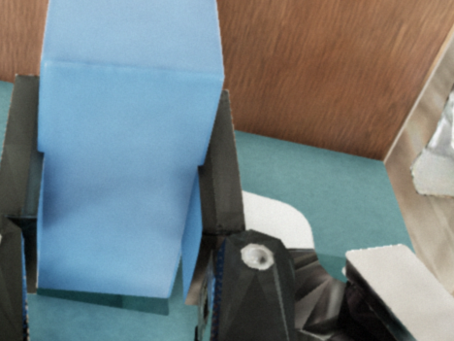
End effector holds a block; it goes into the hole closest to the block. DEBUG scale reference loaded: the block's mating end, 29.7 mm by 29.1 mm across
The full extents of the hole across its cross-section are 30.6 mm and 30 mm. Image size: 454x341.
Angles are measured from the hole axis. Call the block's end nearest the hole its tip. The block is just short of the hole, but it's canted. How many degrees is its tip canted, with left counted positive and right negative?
-10°
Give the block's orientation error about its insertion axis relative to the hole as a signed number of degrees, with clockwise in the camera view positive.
2°
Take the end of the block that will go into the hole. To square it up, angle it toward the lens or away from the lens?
Toward the lens
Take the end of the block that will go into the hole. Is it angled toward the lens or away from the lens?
Away from the lens
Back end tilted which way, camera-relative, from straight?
Toward the camera.
